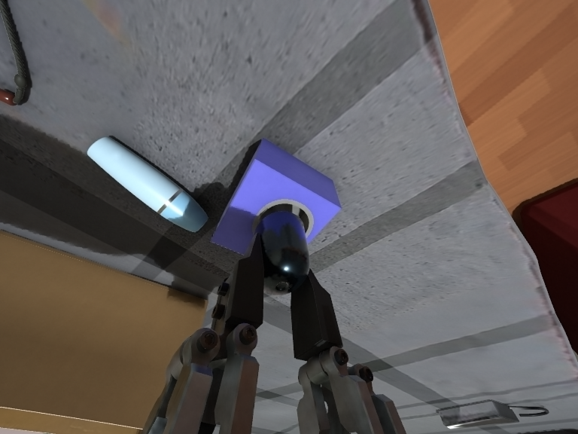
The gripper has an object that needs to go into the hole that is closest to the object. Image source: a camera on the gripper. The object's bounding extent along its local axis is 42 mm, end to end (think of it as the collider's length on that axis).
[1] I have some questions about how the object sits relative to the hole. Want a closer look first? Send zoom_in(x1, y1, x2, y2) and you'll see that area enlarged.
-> zoom_in(200, 160, 340, 300)
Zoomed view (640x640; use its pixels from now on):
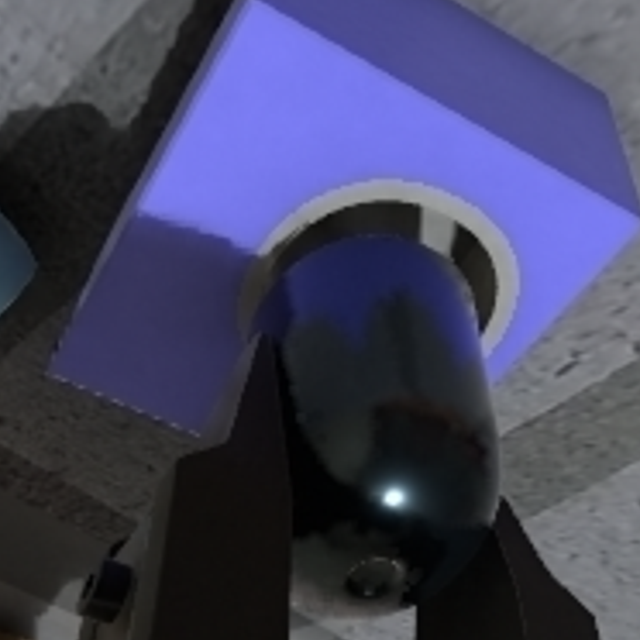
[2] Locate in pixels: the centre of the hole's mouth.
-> (376, 307)
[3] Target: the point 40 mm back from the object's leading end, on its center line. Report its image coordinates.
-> (373, 566)
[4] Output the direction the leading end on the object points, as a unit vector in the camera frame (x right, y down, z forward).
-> [-0.08, -0.61, 0.79]
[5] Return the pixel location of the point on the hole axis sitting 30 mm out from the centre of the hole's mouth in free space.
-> (365, 455)
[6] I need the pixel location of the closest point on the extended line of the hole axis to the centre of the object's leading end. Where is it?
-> (373, 341)
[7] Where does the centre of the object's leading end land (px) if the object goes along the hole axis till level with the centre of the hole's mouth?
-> (362, 300)
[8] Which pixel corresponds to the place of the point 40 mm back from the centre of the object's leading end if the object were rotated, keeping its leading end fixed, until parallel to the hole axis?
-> (338, 564)
